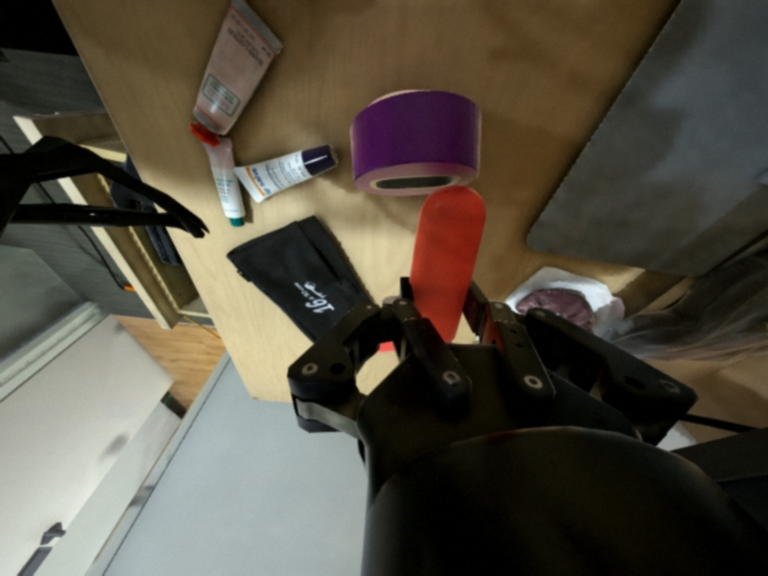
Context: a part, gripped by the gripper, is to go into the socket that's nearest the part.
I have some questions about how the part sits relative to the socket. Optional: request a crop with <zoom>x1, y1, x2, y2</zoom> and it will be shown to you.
<zoom>300, 120, 680, 500</zoom>
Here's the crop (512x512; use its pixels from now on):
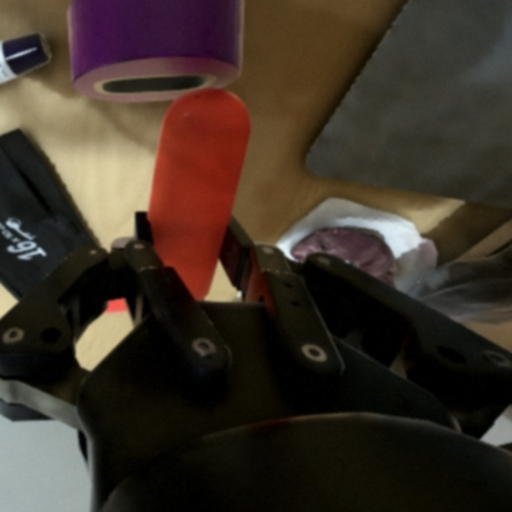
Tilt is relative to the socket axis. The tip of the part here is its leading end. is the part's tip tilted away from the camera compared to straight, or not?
no
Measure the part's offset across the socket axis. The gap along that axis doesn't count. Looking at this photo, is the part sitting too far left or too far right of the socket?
It's sitting too far right.
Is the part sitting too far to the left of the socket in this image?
No
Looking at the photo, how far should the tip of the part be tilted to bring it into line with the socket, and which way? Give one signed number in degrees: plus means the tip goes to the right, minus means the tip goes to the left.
-8.0°
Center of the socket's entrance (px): [153, 85]
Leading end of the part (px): [212, 90]
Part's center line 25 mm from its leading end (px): [200, 151]
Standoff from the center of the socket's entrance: 4.3 mm
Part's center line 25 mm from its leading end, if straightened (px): [210, 156]
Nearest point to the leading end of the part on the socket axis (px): [153, 96]
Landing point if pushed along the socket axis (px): [212, 78]
